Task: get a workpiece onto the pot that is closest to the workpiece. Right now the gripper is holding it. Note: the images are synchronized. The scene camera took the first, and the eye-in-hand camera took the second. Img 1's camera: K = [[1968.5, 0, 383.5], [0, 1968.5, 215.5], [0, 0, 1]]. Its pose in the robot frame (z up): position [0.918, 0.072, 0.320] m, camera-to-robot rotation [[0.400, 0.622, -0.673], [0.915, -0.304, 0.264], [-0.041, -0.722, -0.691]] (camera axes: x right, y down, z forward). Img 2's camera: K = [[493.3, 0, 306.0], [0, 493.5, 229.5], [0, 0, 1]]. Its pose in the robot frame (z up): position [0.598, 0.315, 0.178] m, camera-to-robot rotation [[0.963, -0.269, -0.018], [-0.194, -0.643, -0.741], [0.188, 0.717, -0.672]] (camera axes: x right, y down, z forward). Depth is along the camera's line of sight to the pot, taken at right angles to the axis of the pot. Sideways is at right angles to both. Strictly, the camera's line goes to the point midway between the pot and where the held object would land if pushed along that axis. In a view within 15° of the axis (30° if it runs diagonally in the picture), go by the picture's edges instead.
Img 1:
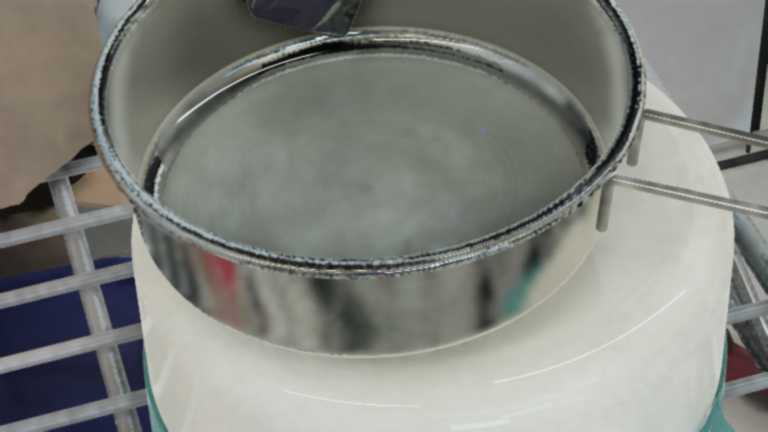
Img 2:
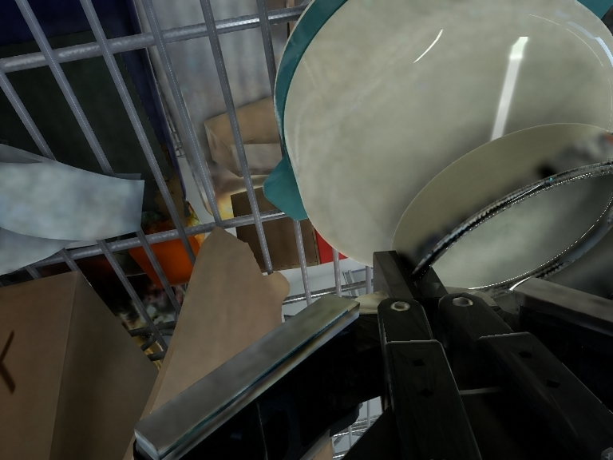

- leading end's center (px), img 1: [373, 192]
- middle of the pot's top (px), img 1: [424, 184]
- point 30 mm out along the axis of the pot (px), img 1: [420, 66]
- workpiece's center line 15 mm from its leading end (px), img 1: [369, 132]
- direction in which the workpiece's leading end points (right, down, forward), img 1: [0.04, 0.72, 0.69]
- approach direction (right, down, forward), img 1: [0.04, 0.72, 0.69]
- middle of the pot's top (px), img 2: [469, 178]
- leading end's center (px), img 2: [505, 220]
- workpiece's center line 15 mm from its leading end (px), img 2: [525, 251]
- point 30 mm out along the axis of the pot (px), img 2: [507, 239]
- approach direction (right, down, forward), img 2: [-0.19, -0.72, 0.67]
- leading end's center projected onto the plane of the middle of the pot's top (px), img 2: [491, 199]
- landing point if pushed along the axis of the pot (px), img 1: [376, 236]
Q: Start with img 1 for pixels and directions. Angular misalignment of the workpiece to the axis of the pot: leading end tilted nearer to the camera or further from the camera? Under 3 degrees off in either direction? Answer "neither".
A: neither
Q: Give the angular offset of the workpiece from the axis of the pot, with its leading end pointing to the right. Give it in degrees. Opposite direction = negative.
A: 0
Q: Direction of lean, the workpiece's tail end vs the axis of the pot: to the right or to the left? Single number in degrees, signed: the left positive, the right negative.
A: 0
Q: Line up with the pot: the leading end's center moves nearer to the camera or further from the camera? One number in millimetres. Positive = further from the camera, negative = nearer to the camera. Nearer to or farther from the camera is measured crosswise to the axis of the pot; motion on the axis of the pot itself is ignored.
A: 14.1
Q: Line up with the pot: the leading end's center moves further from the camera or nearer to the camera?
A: further
